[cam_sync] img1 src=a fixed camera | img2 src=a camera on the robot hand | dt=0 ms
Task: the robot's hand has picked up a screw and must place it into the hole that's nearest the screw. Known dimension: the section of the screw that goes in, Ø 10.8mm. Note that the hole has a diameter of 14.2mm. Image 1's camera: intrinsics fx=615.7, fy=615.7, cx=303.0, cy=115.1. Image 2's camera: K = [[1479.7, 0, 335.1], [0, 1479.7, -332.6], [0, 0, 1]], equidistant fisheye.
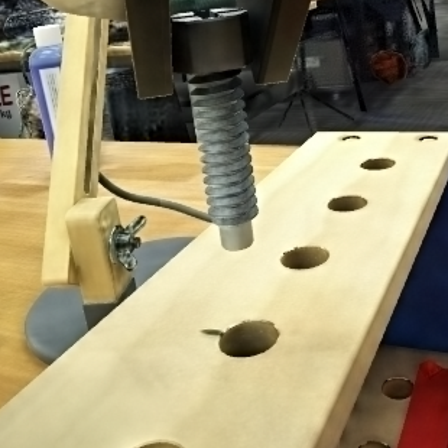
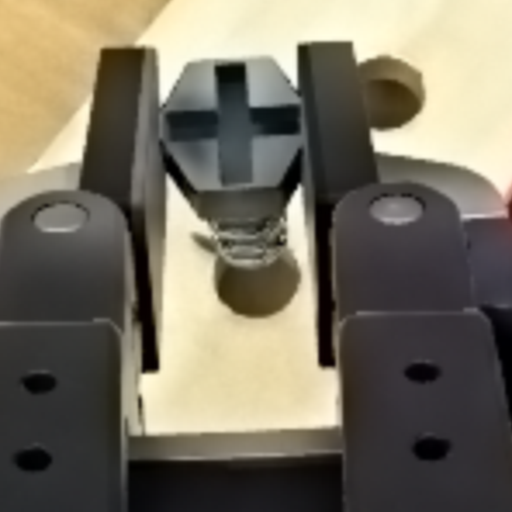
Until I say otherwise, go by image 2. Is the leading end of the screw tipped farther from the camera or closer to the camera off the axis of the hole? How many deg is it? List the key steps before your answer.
If it were straight, the screw would be seen about 18° from end-on
It's seen about 17° from end-on
Its rear end leans 18 - 17 = 1° closer to the camera, so its leading end points farther from the camera
=> farther, 1 degree
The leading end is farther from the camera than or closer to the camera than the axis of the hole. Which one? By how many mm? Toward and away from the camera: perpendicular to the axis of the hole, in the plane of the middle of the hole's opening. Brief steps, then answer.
Image 2: leading end at (251, 247), hole at (256, 275)
Image 1: leading end at (237, 244), hole at (248, 337)
Let g be the gap along the axis, d the offset away from image 2's camera, and s the offset to the right in image 2
s ≈ 0.1 mm
In image 2 it looks 4.3 mm out along the axis: 0.3 g + 0.96 d = 4.3
In image 1 it looks 19.8 mm out along the axis: 0.83 g + 0.54 d + 0.13 s = 19.8
Solving: g = 26.3 mm, d = -3.7 mm
=> closer, 3.7 mm
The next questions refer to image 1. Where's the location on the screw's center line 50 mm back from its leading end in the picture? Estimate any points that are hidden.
(207, 20)
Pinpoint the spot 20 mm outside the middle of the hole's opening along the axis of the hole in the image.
(236, 262)
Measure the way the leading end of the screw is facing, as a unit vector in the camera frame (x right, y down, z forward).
[0.10, 0.96, 0.27]
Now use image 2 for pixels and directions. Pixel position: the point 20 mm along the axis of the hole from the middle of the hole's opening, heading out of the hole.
(249, 238)
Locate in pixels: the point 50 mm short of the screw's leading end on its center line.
(234, 127)
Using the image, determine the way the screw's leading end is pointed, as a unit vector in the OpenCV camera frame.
[-0.01, 0.63, 0.78]
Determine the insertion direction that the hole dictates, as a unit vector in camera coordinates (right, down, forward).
[0.01, 0.65, 0.76]
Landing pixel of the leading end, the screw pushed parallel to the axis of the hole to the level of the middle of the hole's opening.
(260, 295)
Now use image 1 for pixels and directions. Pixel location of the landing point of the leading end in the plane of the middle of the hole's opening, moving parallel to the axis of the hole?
(253, 345)
